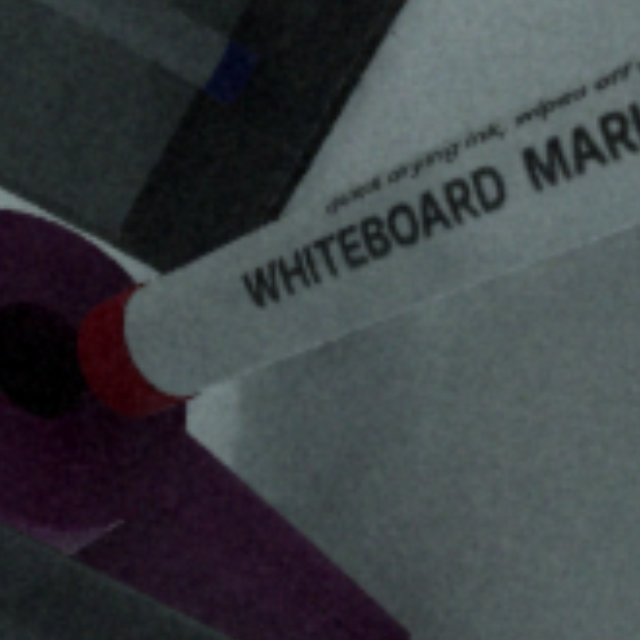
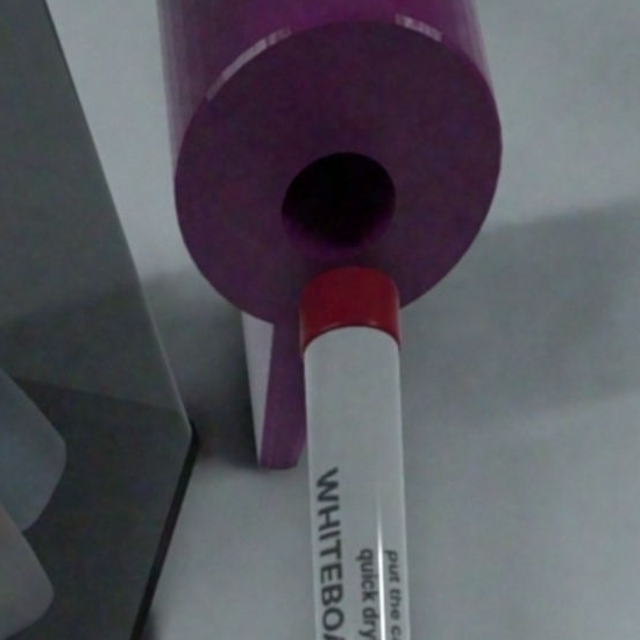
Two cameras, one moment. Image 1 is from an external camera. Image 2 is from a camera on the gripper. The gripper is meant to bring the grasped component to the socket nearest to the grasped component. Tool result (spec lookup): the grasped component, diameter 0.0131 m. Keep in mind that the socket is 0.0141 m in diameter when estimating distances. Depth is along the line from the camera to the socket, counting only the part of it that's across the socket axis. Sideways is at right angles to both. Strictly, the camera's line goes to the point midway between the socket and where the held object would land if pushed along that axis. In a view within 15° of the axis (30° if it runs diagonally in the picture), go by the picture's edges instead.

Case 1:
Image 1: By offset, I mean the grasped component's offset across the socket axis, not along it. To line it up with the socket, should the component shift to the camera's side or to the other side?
the camera's side
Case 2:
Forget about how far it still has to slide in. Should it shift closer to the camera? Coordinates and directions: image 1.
Yes
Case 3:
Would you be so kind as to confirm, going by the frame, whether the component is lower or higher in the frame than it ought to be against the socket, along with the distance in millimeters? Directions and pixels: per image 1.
Lower, 6.1 mm
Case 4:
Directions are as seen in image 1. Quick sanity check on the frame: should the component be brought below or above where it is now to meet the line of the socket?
Above
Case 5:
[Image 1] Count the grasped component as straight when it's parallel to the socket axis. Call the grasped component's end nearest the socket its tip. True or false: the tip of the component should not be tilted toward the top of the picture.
True
